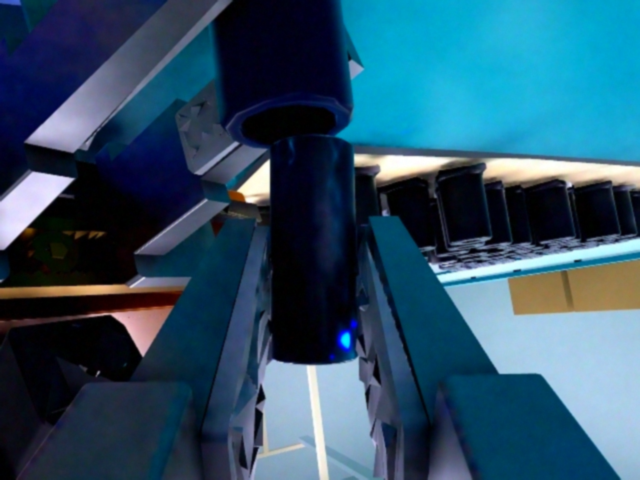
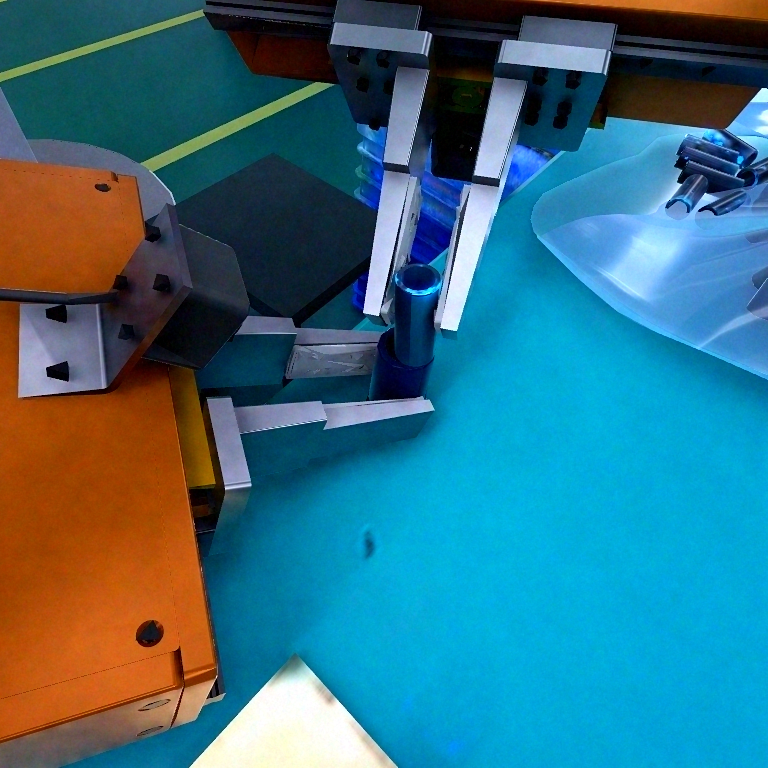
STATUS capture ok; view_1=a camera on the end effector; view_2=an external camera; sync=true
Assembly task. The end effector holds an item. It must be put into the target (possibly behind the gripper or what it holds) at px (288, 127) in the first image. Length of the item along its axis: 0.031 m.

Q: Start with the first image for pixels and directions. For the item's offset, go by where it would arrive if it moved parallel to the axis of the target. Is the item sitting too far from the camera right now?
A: Yes
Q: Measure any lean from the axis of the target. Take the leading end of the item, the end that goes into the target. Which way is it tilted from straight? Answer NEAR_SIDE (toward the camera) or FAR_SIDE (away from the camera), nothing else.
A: NEAR_SIDE
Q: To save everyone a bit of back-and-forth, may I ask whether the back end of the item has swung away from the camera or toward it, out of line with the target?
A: Away
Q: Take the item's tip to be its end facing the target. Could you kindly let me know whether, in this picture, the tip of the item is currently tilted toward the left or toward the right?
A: The tip is tilted toward the right.
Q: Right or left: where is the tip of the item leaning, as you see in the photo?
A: right
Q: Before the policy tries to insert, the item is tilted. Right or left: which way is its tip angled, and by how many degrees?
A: Right, 6 degrees
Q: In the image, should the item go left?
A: Yes
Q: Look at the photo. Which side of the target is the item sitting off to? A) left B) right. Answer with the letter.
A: B
